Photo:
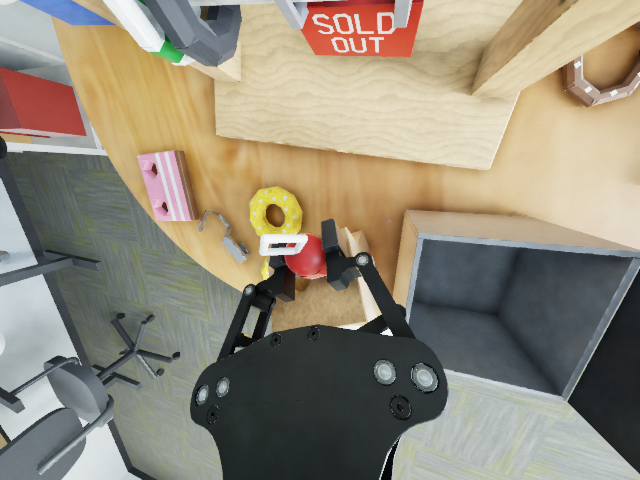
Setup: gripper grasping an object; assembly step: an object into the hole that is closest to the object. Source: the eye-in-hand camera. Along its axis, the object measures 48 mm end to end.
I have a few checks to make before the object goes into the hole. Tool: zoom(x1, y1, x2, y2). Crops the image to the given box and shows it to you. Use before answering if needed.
zoom(210, 180, 390, 360)
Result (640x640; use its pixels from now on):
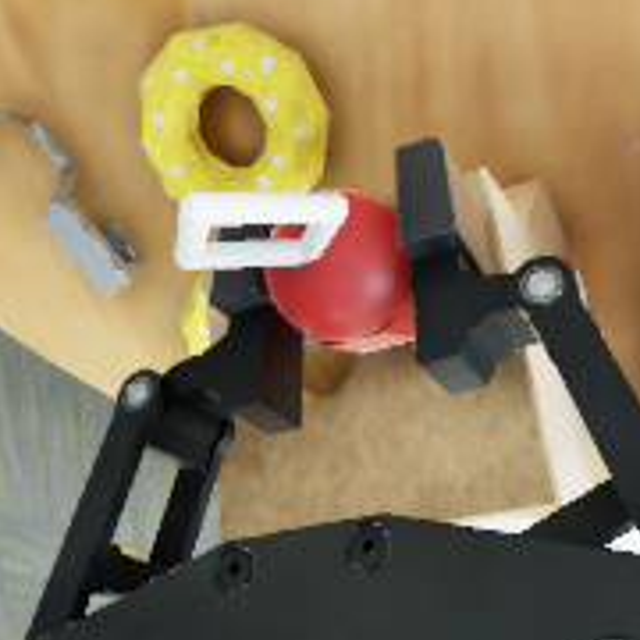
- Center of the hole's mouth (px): [305, 333]
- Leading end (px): [377, 278]
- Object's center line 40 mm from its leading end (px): [234, 224]
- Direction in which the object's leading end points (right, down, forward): [0.38, 0.23, 0.89]
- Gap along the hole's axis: 7 mm
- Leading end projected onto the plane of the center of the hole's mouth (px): [394, 288]
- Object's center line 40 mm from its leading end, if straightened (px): [245, 198]
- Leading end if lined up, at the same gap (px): [284, 326]
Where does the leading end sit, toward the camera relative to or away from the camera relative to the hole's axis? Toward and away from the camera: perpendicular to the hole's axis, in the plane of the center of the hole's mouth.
Toward
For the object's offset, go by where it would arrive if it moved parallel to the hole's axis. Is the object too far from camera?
No
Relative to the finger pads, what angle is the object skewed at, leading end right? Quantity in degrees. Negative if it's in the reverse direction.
0.3
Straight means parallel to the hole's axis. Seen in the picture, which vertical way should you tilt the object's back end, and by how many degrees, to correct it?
Up, 4.4°
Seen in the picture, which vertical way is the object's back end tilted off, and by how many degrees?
Down, 4.4°
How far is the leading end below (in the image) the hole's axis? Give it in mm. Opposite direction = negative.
-13
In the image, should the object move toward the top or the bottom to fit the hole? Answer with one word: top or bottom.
bottom
